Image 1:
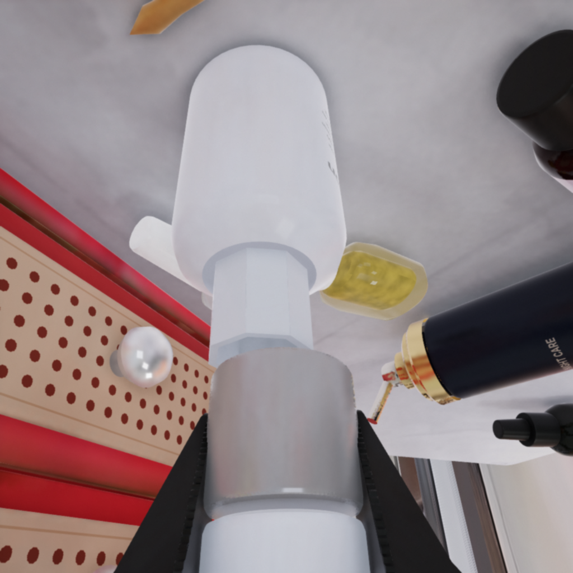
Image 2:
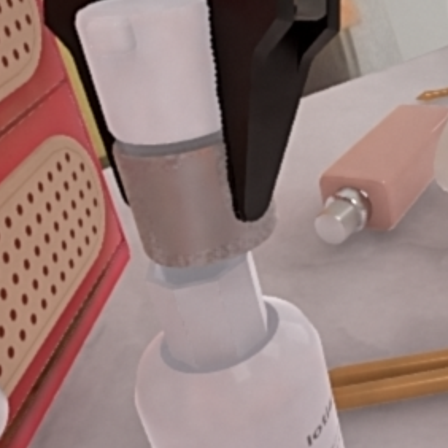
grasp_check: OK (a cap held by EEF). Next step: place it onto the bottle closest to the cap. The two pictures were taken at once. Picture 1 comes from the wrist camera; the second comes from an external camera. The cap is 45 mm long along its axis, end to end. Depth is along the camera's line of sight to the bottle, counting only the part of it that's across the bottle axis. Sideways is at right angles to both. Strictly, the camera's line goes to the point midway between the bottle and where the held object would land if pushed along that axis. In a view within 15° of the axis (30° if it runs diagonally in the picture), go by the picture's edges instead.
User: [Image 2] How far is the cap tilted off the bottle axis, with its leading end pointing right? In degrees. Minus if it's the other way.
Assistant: -1
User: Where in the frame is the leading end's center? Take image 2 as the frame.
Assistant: x=214, y=235
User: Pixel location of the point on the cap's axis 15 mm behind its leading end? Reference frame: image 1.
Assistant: x=283, y=465
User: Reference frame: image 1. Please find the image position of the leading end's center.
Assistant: x=282, y=378
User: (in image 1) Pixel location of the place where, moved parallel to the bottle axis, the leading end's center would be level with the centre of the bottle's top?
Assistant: x=281, y=353
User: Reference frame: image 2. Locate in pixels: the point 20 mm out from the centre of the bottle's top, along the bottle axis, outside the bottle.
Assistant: x=170, y=167
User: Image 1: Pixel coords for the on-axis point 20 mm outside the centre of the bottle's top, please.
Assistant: x=260, y=470
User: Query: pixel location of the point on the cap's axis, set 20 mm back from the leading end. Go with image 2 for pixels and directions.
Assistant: x=188, y=138
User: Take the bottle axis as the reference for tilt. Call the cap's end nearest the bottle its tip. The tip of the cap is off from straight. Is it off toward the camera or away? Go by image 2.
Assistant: toward
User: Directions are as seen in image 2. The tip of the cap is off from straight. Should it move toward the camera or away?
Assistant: away
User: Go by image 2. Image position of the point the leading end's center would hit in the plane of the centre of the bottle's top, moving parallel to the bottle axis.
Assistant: x=220, y=256
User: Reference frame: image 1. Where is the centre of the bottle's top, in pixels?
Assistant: x=259, y=357
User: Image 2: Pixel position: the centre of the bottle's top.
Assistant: x=198, y=258
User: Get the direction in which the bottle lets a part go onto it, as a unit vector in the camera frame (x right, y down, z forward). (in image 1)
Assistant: [-0.04, -0.83, 0.56]
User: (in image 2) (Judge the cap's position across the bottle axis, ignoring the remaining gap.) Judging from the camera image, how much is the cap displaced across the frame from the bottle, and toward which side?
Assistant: 4.0 mm toward the right
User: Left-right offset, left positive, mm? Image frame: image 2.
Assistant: -4.0 mm
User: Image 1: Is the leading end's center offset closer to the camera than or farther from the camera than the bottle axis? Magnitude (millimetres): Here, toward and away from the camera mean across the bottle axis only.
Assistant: 1.7 mm closer
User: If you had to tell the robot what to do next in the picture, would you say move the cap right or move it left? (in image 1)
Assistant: I'd say move it left.
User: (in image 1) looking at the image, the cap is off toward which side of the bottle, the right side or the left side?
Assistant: the right side
